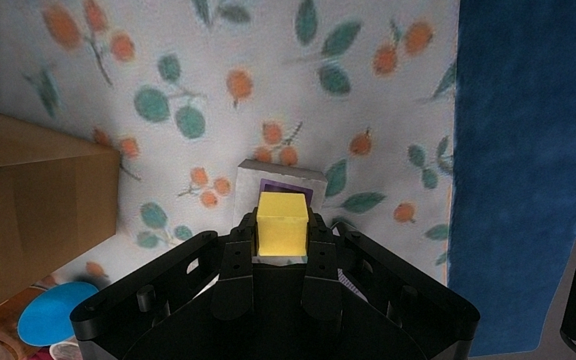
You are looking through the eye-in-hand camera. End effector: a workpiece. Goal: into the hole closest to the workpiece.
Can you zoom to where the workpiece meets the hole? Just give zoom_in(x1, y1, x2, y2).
zoom_in(250, 150, 360, 260)
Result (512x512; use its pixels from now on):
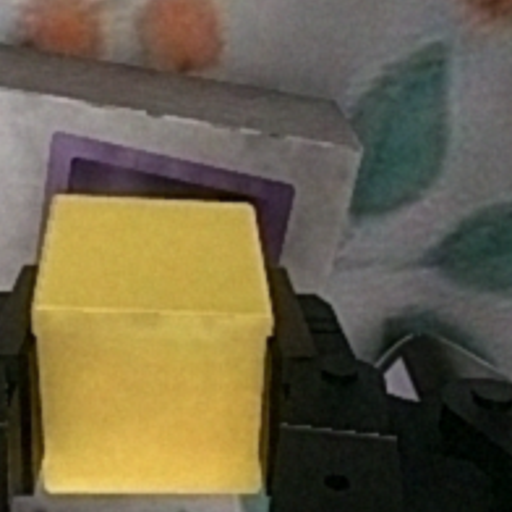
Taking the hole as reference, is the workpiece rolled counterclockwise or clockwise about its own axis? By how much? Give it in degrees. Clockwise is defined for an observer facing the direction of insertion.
counterclockwise, 10°
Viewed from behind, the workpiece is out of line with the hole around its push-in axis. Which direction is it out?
Counterclockwise
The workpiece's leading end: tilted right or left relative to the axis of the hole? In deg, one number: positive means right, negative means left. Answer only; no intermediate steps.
-2
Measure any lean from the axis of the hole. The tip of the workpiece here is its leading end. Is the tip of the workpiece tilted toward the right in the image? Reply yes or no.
no
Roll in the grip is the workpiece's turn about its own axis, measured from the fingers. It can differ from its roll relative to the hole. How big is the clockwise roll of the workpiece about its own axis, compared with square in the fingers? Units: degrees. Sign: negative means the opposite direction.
-1
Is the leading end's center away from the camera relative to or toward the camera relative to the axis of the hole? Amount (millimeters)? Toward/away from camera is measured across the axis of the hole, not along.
toward, 3.8 mm
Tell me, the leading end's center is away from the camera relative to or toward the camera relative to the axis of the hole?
toward
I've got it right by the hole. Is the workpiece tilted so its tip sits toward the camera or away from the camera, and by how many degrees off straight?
Tip toward the camera, 6°
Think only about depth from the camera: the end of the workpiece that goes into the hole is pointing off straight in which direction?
Toward the camera
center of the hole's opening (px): (155, 269)
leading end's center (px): (155, 282)
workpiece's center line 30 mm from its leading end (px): (152, 391)
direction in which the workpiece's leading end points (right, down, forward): [-0.01, -0.42, 0.91]
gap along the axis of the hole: 12.6 mm
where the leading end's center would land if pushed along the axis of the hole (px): (157, 252)
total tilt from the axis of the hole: 6°
